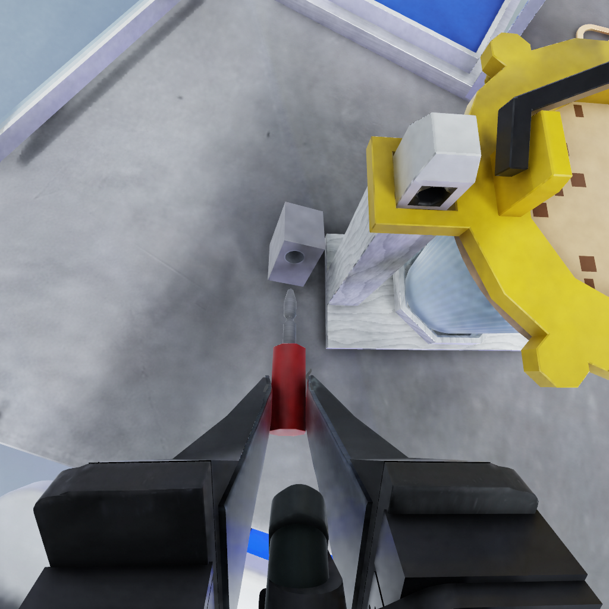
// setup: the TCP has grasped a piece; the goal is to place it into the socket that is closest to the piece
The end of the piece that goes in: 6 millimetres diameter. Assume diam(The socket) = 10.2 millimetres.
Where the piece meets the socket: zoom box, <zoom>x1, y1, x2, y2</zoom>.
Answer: <zoom>220, 210, 370, 360</zoom>
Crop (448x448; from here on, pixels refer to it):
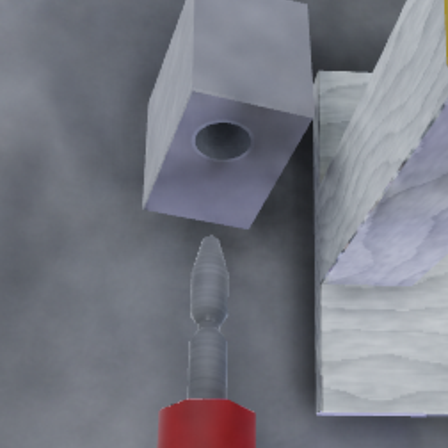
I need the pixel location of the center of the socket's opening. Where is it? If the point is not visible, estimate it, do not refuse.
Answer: (223, 141)
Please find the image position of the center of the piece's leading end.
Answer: (210, 239)
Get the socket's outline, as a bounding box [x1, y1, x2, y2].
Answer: [195, 122, 251, 159]
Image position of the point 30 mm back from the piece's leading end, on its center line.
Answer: (207, 404)
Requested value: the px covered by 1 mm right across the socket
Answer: 5.5
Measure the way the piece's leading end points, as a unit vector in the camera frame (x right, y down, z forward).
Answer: [0.00, -0.85, 0.53]
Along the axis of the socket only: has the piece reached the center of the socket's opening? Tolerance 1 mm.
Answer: No
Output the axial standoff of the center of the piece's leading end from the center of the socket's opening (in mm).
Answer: 23.8 mm
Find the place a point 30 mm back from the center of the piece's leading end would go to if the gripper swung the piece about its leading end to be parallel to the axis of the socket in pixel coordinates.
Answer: (209, 404)
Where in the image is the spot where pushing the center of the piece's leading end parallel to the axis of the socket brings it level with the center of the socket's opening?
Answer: (211, 130)
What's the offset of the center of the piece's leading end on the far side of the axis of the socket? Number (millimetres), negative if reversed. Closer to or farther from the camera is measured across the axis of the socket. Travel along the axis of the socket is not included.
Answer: -2.9
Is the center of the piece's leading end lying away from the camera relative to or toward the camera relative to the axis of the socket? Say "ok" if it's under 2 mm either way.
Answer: Toward
